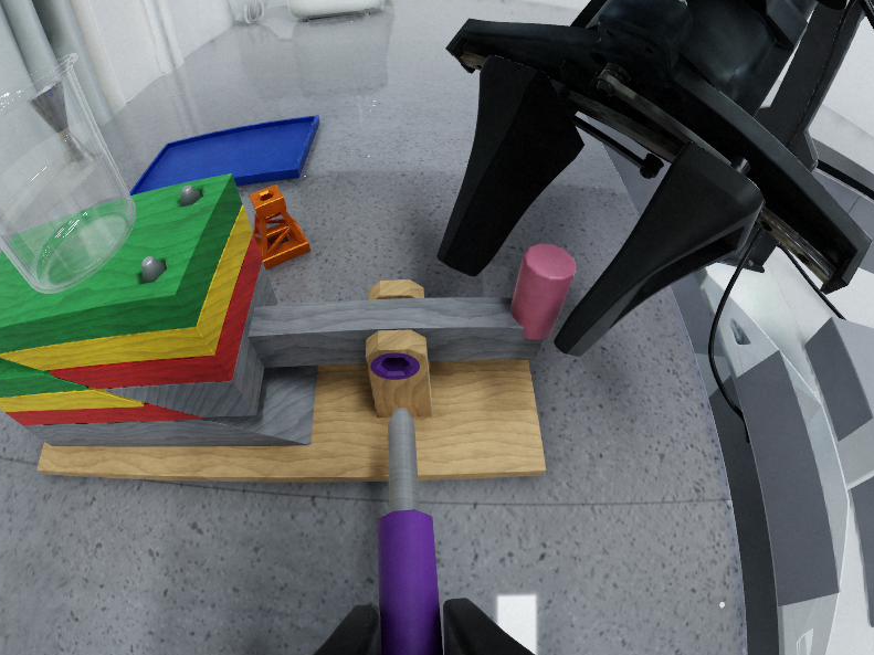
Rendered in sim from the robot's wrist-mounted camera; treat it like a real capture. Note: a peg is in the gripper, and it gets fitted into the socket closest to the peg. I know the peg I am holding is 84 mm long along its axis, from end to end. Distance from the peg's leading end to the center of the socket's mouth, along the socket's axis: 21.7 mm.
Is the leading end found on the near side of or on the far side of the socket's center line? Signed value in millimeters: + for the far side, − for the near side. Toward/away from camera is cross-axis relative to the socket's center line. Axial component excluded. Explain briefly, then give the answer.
Leading end at [400, 411], socket at [395, 366]
Gap along the axis ≈ 21.7 mm
Pushed straight in, it lands at [400, 352]
Its miss has a component of 13.4 px to the near side
Scale that way ≈ 1.65 px/mm
Offset = 13.4 / 1.65 = 8.1 mm
So: -8.1
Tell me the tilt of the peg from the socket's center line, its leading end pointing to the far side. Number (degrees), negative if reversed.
+11
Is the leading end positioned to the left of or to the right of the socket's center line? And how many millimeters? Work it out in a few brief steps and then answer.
Leading end at [400, 411], socket at [395, 366]
Gap along the axis ≈ 21.7 mm
Pushed straight in, it lands at [400, 352]
Its miss has a component of 5.3 px right
Scale that way ≈ 2.96 px/mm
Offset = 5.3 / 2.96 = 1.8 mm
So: Right, 1.8 mm
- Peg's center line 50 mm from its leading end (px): [407, 570]
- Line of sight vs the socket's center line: 57 degrees
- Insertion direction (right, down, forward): [-0.03, -0.89, 0.45]
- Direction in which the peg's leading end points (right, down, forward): [-0.06, -0.79, 0.61]
